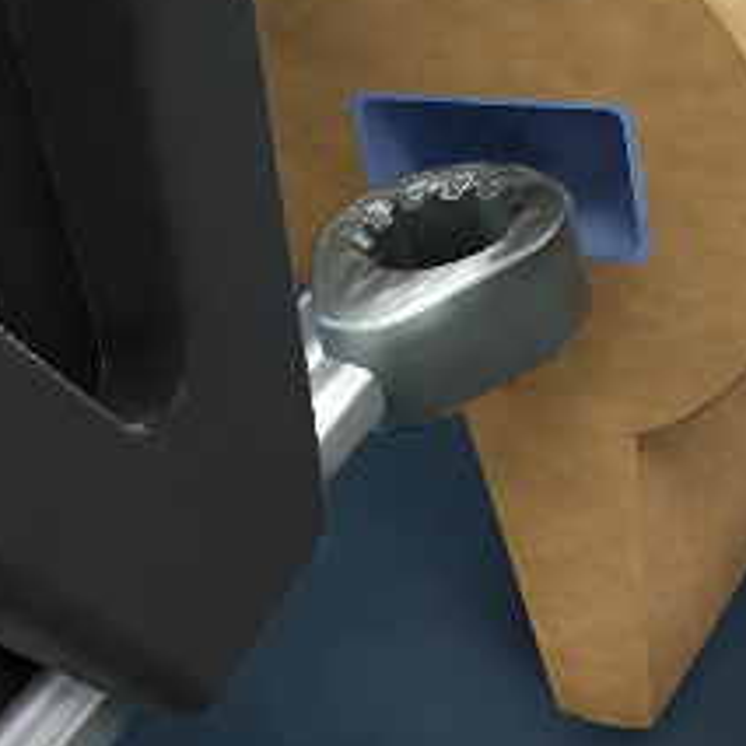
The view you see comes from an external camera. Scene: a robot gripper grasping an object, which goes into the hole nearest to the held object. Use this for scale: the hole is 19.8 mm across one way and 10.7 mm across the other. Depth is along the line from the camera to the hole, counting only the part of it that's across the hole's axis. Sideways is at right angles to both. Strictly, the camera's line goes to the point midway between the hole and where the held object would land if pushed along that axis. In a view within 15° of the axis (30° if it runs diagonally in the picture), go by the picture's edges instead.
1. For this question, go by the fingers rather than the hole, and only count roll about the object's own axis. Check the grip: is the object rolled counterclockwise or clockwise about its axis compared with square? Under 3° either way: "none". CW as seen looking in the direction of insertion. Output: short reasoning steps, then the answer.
Across its leading end, its midline runs from [496, 156] to [523, 260]
Square in the fingers, that would run from [489, 157] to [531, 259]
So it's rolled about 8° clockwise
=> clockwise

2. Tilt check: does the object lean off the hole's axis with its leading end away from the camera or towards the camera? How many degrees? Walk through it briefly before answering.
If it were straight, the object would be seen about 39° from end-on
It's seen about 42° from end-on
Its back end leans 42 - 39 = 3° away from the camera, so its leading end points towards the camera
=> towards, 3°

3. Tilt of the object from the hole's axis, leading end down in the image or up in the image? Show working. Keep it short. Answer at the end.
Leading end at [510, 209]
30 mm back along its center line: [279, 483]
If it were straight, that would be at [265, 451]
The difference has a component of 32.2 px down in the image
At about 18.07 px/mm, that's 32.2 / 18.07 = 1.8 mm
Its back end leans asin(1.8 / 30) = 3° that way, so its leading end points up in the image
=> up

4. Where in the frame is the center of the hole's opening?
[499, 177]

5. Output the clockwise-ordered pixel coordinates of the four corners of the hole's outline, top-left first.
[359, 98], [621, 110], [643, 258], [390, 237]

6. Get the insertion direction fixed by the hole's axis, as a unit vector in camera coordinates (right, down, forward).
[0.42, -0.53, 0.74]

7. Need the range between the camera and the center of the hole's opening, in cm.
12.8 cm

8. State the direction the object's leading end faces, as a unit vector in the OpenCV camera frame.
[0.40, -0.59, 0.70]

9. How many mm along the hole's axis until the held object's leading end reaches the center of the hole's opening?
1.2 mm

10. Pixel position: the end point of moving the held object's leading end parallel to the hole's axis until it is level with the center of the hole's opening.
[518, 201]
